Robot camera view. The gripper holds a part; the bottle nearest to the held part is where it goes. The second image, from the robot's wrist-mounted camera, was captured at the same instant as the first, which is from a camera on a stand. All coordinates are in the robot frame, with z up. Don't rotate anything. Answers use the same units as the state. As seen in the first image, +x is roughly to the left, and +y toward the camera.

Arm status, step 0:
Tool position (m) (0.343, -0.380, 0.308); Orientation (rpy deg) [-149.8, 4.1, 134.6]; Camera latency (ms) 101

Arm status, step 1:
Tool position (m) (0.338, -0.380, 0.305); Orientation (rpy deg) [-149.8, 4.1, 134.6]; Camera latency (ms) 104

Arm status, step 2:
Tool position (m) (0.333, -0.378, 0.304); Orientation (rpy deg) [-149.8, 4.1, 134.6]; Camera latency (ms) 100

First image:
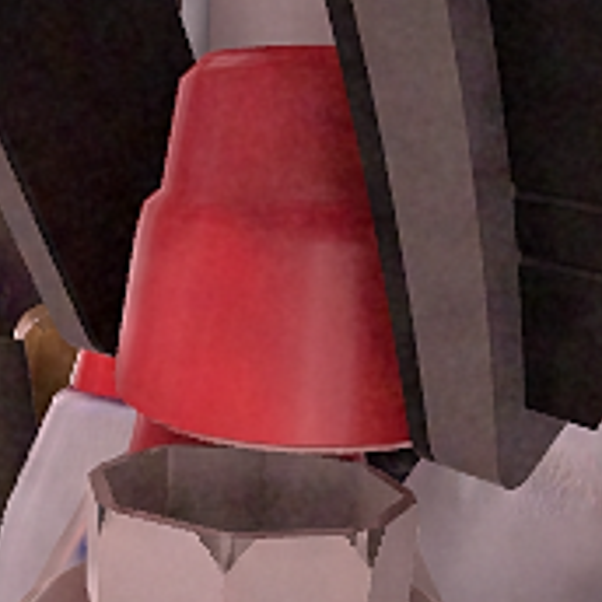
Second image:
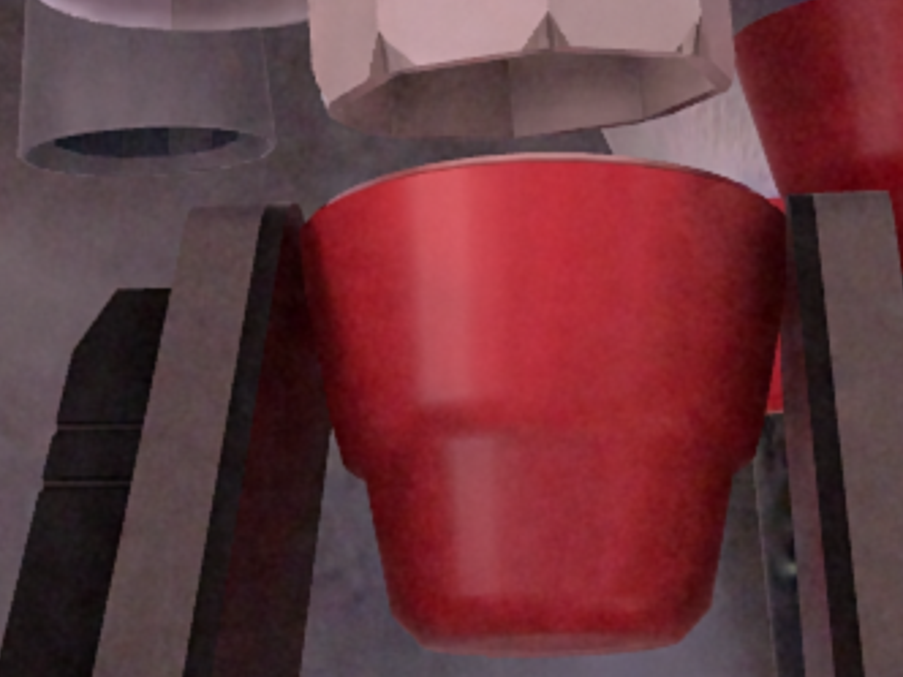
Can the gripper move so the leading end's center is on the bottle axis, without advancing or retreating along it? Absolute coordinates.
(0.339, -0.373, 0.304)
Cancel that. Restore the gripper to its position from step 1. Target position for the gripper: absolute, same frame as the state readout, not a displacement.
(0.338, -0.380, 0.305)
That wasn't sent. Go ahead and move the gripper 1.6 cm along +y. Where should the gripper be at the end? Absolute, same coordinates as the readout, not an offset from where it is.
(0.333, -0.362, 0.304)
